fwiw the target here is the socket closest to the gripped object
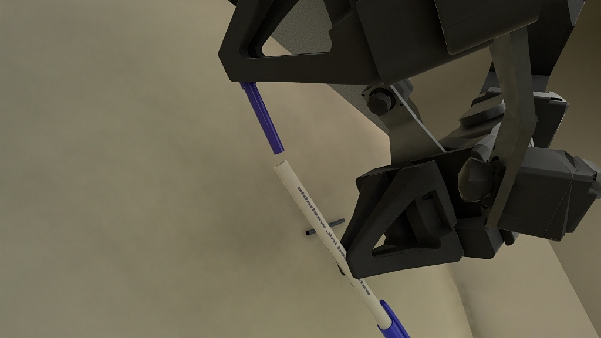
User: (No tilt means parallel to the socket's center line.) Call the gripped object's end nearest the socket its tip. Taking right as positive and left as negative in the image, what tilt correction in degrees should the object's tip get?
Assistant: 9°
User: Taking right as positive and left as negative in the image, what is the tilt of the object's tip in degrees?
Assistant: -9°
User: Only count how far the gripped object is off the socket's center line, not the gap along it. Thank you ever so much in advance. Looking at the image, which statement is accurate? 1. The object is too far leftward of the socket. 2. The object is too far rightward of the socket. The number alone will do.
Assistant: 2
